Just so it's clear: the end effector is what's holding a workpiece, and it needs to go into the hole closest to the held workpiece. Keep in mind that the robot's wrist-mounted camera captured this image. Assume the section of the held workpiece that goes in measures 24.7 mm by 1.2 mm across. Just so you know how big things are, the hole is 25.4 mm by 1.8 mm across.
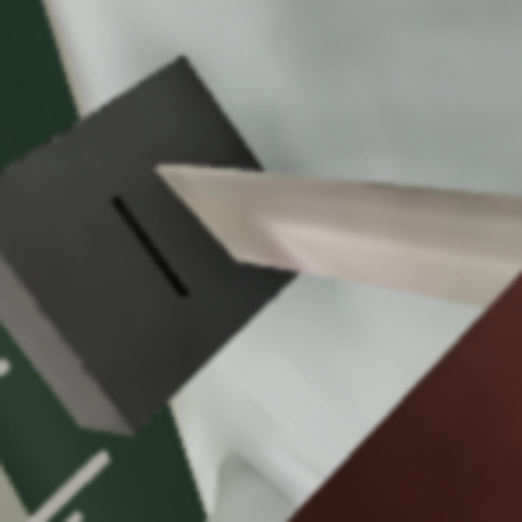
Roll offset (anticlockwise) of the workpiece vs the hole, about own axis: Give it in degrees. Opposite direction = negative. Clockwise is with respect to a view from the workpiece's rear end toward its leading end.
+10
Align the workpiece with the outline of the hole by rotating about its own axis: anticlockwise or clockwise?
Clockwise
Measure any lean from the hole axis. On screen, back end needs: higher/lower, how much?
Higher, 13°
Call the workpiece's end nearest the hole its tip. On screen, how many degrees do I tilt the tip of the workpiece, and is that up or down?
13°, down
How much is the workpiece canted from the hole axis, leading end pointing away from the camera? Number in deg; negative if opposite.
-4
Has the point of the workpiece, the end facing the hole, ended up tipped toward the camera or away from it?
Toward the camera
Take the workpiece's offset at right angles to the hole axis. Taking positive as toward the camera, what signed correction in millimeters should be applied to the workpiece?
+3.4 mm
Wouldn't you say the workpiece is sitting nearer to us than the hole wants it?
No
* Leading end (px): (197, 213)
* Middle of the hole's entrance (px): (151, 249)
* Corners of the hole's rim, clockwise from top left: (110, 201), (118, 195), (191, 295), (184, 302)
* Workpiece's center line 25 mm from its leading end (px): (273, 222)
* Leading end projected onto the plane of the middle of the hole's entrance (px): (162, 225)
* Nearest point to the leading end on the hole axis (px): (186, 238)
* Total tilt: 13 deg
